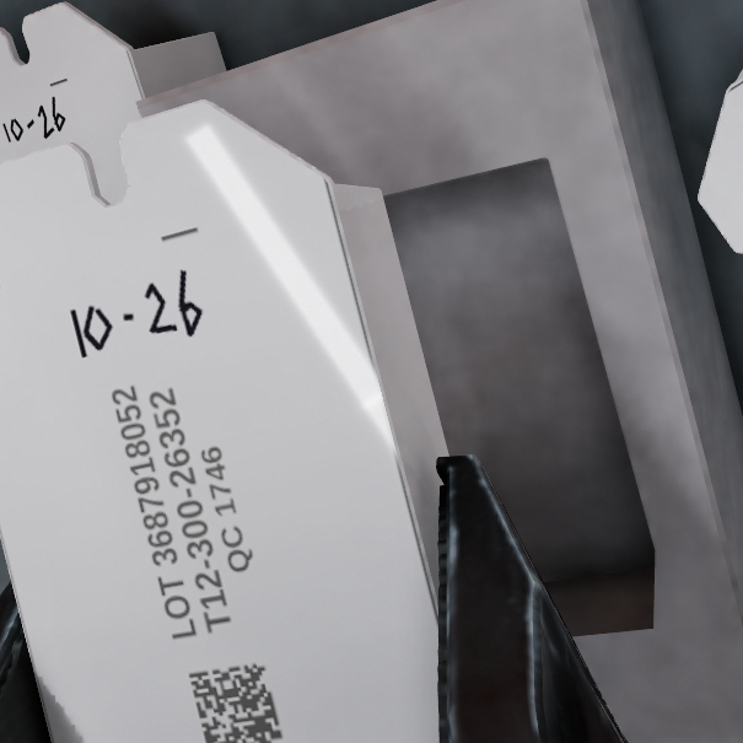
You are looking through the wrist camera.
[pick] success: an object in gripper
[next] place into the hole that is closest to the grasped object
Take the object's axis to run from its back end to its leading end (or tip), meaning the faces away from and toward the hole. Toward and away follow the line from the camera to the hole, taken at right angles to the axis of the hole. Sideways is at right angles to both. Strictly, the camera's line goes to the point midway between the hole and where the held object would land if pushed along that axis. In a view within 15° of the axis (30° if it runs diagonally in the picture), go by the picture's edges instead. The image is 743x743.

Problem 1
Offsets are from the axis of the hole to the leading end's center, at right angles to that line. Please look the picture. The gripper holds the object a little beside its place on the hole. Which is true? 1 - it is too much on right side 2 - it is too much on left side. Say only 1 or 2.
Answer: 2

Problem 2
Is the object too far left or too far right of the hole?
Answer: left

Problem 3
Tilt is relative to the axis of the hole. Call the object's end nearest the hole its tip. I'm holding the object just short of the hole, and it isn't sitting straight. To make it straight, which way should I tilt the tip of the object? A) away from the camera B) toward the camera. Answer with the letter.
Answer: B
